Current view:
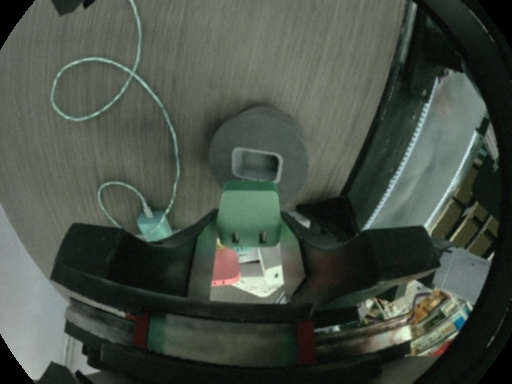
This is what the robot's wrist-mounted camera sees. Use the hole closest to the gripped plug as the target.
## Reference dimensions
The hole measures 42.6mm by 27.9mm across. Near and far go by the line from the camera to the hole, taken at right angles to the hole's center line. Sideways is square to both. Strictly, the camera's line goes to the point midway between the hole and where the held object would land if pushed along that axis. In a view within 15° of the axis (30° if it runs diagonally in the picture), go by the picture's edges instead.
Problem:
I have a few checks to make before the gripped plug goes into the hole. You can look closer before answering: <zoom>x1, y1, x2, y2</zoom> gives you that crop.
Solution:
<zoom>200, 110, 340, 250</zoom>
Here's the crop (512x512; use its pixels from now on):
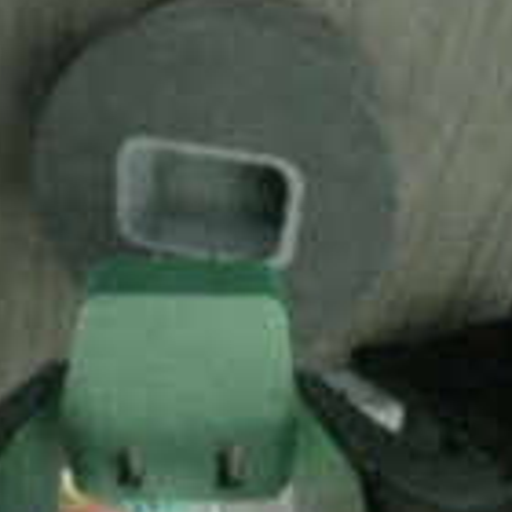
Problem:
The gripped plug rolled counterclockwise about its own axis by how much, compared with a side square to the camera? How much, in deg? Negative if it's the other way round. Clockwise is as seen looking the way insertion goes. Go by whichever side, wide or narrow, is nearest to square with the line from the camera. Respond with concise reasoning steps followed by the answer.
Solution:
Across its leading end, its midline runs from [155, 258] to [215, 258]
Square to the camera, that would run from [155, 257] to [215, 259]
So it's rolled about 2° counterclockwise
Answer: +2
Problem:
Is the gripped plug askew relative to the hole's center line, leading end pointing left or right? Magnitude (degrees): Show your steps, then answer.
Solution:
Leading end at [185, 258]
50 mm back along its center line: [180, 420]
If it were straight, that would be at [109, 386]
The difference has a component of 78.5 px right
At about 5.43 px/mm, that's 78.5 / 5.43 = 14.5 mm
Its tail end leans asin(14.5 / 50) = 17° that way, so its leading end points left
Answer: left, 17°
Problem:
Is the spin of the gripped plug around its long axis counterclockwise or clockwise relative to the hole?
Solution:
counterclockwise
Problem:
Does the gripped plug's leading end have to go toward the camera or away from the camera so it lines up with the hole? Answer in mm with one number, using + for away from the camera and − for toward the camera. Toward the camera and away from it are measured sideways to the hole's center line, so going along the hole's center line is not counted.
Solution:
-2.5
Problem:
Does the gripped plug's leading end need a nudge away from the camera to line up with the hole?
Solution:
no
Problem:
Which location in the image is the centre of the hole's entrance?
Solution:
[205, 204]
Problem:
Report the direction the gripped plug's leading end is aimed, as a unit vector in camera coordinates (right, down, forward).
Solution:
[0.00, -0.64, 0.77]
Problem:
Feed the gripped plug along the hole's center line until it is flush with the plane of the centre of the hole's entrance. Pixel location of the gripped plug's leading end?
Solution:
[210, 217]
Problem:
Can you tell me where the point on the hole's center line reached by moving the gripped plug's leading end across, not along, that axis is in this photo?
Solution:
[179, 244]
